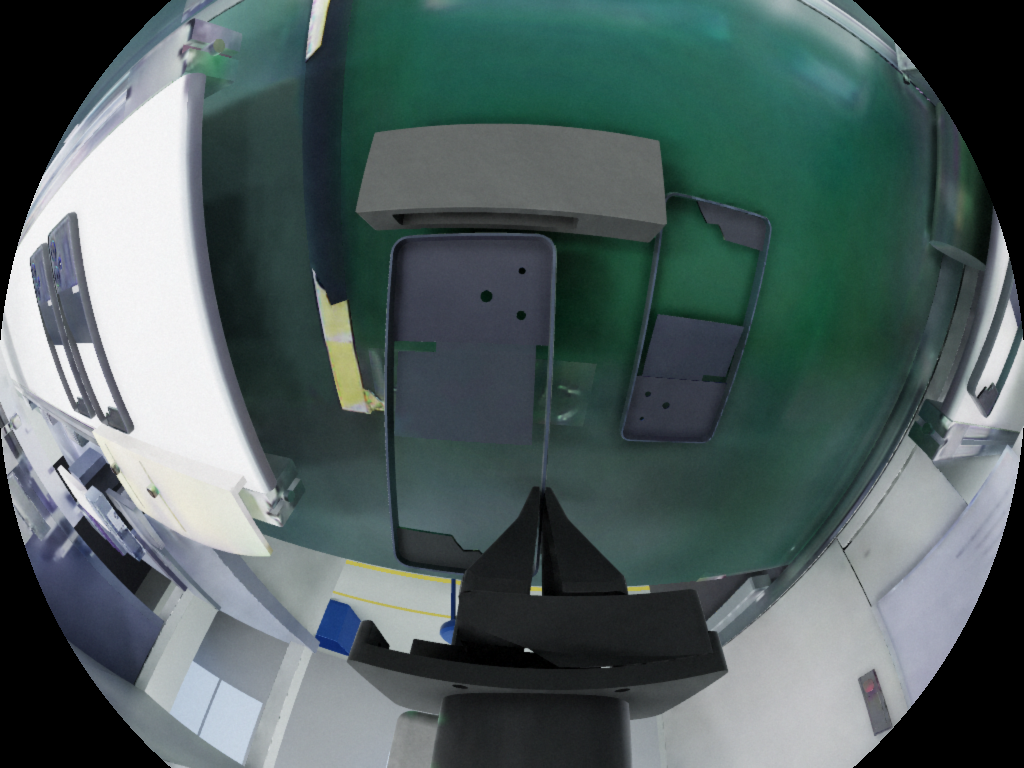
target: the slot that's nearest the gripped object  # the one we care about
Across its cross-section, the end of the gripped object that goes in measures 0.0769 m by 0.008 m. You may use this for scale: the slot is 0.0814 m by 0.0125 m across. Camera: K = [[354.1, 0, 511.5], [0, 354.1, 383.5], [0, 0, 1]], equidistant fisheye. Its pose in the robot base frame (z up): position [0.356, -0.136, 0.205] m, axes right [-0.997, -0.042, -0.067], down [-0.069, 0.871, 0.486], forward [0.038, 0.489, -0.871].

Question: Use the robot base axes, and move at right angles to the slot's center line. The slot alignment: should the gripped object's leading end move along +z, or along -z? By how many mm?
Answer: +z, 8.2 mm
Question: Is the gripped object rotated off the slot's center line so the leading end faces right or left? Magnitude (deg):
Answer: left, 2°
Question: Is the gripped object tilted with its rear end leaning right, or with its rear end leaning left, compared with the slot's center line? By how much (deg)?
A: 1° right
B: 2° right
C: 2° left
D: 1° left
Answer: B
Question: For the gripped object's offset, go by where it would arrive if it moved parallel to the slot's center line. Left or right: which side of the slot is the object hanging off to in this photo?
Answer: left
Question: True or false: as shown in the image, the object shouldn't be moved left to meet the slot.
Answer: True
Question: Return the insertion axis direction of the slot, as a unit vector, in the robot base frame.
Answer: [0.00, -0.89, -0.46]
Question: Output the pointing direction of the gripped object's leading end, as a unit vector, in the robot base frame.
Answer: [0.02, -0.91, -0.42]
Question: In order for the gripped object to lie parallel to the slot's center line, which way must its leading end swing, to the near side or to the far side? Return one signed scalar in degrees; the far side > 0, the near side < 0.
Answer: 2
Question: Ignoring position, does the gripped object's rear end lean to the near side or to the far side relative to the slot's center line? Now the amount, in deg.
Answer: far side, 2°
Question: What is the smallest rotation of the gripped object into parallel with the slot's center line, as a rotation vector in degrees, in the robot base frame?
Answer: [3, 1, -1]
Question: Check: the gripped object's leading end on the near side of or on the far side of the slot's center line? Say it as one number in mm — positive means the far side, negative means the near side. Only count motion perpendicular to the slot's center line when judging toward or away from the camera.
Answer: 10.1
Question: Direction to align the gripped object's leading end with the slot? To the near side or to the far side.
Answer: near side
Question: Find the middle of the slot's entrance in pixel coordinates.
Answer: (483, 218)
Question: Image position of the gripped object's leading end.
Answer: (472, 234)
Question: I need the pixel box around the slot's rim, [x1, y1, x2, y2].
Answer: [391, 214, 579, 229]
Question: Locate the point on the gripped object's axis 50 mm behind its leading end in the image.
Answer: (466, 342)
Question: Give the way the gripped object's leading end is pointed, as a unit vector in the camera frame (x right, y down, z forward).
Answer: [0.04, -1.00, -0.08]
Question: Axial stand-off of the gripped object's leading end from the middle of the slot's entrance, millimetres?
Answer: 4.2 mm
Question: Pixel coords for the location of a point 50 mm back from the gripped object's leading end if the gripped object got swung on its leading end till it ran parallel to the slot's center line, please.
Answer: (463, 341)
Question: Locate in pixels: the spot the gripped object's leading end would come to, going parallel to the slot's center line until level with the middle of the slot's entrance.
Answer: (473, 226)
